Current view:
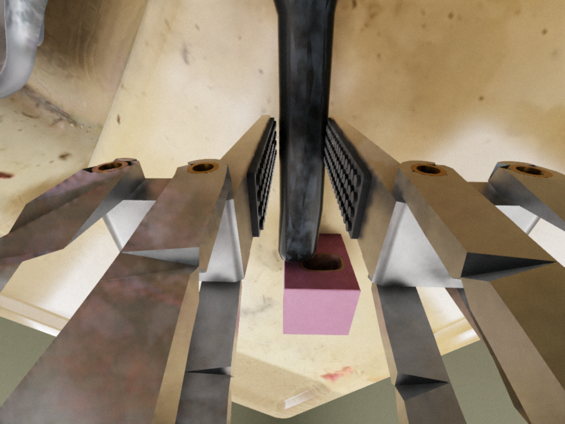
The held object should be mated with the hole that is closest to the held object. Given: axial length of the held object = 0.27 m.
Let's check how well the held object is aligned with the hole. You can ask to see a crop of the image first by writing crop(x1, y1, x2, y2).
crop(200, 130, 410, 340)
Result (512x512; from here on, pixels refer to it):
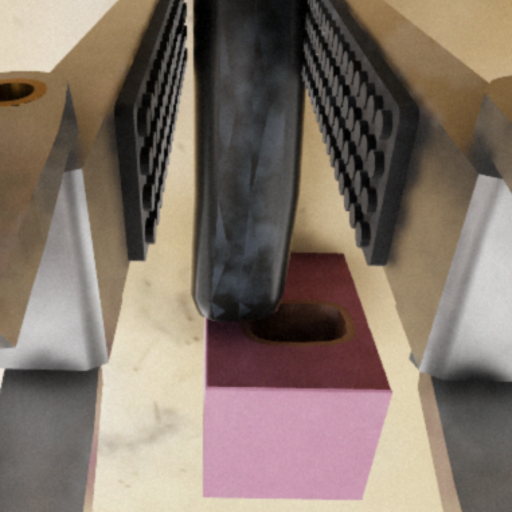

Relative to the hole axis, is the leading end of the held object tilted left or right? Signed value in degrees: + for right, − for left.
1

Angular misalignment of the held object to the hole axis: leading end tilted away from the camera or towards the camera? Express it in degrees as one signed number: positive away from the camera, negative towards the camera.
-1

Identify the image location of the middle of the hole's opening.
(296, 321)

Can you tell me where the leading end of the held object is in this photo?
(235, 312)

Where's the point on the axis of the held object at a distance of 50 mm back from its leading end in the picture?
(241, 151)

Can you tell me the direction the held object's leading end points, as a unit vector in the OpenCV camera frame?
[0.00, 0.86, 0.51]

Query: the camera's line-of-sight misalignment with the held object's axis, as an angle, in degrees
48°

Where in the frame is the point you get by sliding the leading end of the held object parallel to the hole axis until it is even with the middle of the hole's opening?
(235, 316)

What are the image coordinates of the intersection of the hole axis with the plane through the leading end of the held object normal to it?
(297, 317)
